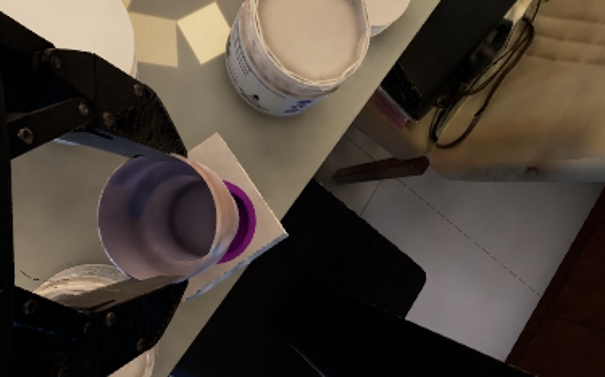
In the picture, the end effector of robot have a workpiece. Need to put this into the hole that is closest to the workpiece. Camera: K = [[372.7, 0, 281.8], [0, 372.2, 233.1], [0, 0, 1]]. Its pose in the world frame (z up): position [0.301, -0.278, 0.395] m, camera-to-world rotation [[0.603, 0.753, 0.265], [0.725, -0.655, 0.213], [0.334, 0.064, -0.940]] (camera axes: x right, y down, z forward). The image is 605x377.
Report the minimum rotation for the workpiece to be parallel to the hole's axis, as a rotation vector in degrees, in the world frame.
[-9, 1, -3]

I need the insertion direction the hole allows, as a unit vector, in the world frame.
[0.35, 0.23, -0.91]

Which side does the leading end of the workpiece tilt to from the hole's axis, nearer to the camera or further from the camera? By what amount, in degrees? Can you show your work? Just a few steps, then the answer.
Leading end at (204, 218)
50 mm back along its center line: (162, 219)
If it were straight, that would be at (174, 208)
The difference has a component of 8.7 px further from the camera
At about 2.02 px/mm, that's 8.7 / 2.02 = 4.3 mm
Its back end leans asin(4.3 / 50) = 5° that way, so its leading end points nearer to the camera
So: 5 degrees nearer
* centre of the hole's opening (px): (213, 221)
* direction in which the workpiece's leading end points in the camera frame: [0.20, -0.05, 0.98]

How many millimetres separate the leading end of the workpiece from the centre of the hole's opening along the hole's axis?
Can't tell exactly from this far: roughly 4 to 30 mm. A closer look would settle it.
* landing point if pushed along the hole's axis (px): (213, 221)
